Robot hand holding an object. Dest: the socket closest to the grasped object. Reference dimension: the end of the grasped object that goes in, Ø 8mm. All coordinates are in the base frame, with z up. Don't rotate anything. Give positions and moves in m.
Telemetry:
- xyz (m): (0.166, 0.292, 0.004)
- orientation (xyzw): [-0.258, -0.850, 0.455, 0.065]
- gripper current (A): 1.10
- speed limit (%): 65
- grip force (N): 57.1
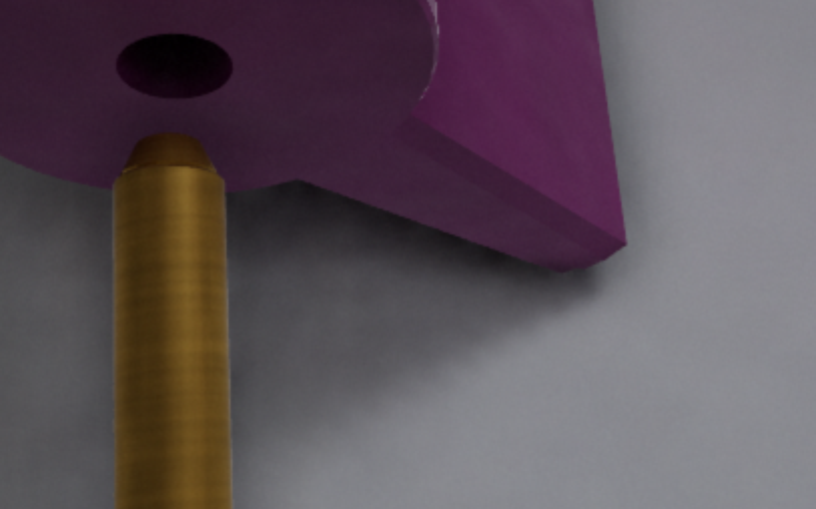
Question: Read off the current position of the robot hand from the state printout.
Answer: (0.166, 0.292, 0.004)
